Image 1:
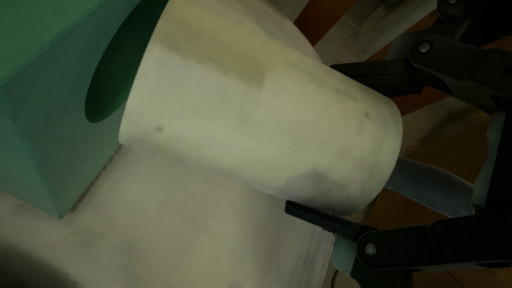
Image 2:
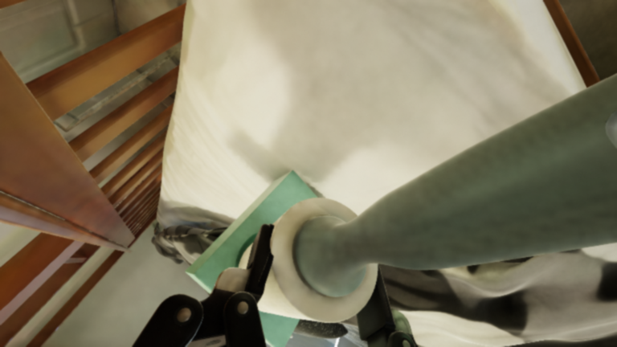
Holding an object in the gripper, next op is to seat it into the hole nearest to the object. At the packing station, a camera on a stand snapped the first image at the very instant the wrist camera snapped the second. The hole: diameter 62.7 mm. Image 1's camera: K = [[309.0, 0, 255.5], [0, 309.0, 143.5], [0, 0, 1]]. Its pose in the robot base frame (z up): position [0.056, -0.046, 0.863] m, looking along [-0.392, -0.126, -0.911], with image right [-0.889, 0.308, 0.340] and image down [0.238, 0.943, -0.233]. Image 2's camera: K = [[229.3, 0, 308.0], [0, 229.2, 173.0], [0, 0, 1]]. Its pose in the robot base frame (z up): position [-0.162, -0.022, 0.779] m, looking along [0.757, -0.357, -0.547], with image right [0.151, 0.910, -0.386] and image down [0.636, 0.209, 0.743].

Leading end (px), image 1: (148, 68)
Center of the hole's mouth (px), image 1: (135, 57)
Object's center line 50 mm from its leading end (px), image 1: (261, 116)
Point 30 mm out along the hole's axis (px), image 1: (199, 97)
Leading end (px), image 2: (274, 271)
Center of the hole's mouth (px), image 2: (269, 264)
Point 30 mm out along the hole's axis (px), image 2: (285, 265)
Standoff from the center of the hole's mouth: 0.79 cm
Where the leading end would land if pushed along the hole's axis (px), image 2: (270, 271)
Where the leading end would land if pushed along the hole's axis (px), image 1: (130, 57)
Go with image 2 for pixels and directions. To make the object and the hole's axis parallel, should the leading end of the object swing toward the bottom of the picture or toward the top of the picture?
Up
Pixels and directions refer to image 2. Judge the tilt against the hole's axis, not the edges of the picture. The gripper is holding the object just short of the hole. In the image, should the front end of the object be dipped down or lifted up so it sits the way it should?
up
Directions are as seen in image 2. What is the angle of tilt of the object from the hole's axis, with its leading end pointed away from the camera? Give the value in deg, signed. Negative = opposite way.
10
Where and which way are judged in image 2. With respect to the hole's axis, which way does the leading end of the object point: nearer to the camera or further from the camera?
Further
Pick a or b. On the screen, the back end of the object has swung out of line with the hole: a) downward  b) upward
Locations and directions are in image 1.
b
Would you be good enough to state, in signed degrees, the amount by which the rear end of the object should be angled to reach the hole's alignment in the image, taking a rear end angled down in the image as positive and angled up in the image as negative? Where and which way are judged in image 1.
+10°
